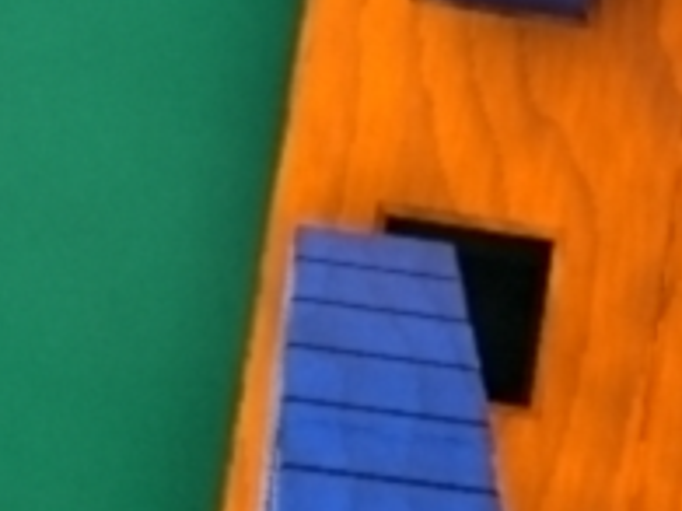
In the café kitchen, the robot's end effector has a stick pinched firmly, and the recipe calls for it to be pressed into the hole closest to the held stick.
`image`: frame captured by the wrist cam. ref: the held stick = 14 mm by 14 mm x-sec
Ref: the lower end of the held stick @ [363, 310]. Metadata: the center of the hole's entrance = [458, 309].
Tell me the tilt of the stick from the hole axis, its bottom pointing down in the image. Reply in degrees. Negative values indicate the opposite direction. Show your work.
Bottom at [363, 310]
50 mm back along its center line: [370, 485]
If it were straight, that would be at [362, 236]
The difference has a component of 244.8 px down in the image
At about 14.63 px/mm, that's 244.8 / 14.63 = 16.7 mm
Its top leans asin(16.7 / 50) = 20° that way, so its bottom points up in the image
=> -20

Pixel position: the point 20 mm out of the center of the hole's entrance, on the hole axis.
[467, 285]

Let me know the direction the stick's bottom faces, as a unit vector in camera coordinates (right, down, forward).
[-0.08, -0.18, 0.98]

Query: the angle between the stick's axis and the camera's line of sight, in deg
14°

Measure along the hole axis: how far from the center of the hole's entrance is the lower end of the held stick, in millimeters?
Unclear from nearly end-on: probably 0 to 18 mm. A side view would settle it.

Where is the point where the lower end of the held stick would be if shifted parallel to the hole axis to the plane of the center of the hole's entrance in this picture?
[363, 315]
